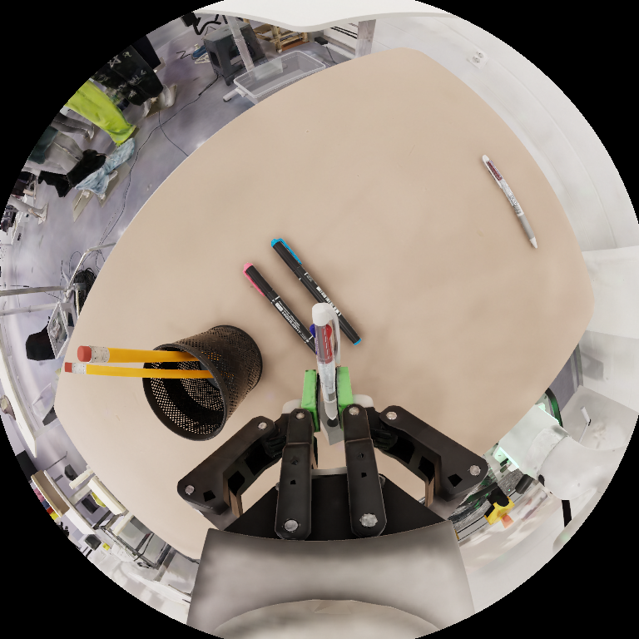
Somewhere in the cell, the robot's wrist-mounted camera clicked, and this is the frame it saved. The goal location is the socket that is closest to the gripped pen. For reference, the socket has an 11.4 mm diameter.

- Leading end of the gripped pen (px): (332, 418)
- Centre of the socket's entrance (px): (332, 422)
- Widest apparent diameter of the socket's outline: 12 px
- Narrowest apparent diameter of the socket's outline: 9 px
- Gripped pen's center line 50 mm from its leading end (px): (330, 396)
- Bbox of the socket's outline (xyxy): [326, 417, 338, 427]
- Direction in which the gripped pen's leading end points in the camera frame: [0.09, 0.70, 0.71]
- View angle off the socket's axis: 34°
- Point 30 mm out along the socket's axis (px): (330, 403)
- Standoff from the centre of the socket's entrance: 2.3 mm
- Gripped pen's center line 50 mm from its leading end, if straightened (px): (327, 383)
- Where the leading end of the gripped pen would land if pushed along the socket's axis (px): (332, 419)
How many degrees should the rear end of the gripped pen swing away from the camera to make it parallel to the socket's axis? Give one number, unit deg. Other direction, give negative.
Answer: 15
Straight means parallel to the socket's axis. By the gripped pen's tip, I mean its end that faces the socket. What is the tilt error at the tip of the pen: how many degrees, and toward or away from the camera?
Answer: 15° away from the camera
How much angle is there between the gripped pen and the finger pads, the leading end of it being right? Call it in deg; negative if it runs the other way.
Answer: 0
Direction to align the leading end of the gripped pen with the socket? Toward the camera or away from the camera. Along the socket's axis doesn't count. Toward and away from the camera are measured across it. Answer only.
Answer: Toward
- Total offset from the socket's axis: 3.2 mm
